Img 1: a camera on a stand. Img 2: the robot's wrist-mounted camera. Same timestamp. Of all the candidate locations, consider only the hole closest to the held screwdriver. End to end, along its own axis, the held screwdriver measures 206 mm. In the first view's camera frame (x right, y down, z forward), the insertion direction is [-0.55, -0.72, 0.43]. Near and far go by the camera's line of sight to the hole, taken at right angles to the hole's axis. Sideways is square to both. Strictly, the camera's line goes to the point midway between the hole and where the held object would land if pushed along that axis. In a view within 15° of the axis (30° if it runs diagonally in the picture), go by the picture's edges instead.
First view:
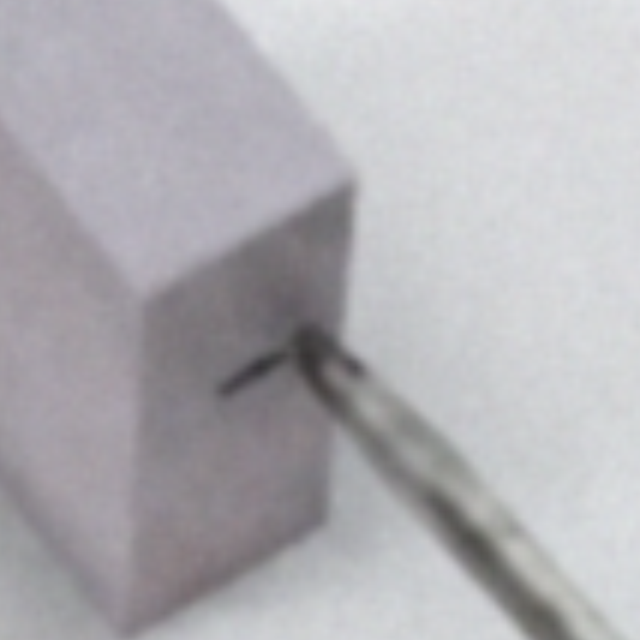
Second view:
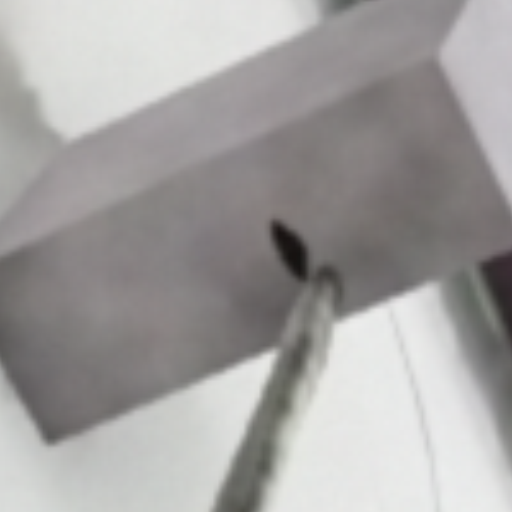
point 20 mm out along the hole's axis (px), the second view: (242, 334)
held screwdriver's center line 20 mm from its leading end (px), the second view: (296, 373)
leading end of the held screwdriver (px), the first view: (297, 334)
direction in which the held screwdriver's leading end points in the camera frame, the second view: [0.13, -0.54, 0.83]
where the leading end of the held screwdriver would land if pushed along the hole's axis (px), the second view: (334, 270)
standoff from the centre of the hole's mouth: 0 mm
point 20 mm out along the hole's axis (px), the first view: (421, 581)
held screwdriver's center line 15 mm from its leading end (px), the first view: (435, 483)

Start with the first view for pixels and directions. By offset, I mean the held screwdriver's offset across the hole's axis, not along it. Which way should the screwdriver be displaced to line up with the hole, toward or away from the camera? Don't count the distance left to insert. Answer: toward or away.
away

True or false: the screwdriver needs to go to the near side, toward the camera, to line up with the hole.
False
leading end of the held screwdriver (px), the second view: (333, 272)
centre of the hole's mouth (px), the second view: (291, 249)

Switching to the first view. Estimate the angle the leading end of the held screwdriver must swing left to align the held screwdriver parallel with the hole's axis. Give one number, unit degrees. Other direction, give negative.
-4

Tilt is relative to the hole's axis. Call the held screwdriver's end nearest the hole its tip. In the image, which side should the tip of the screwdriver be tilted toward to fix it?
Right
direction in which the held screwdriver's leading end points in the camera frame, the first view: [-0.60, -0.68, 0.41]
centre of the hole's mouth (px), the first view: (254, 371)
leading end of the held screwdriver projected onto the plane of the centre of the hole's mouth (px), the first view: (294, 330)

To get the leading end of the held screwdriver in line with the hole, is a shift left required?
yes

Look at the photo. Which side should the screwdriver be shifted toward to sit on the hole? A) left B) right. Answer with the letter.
A
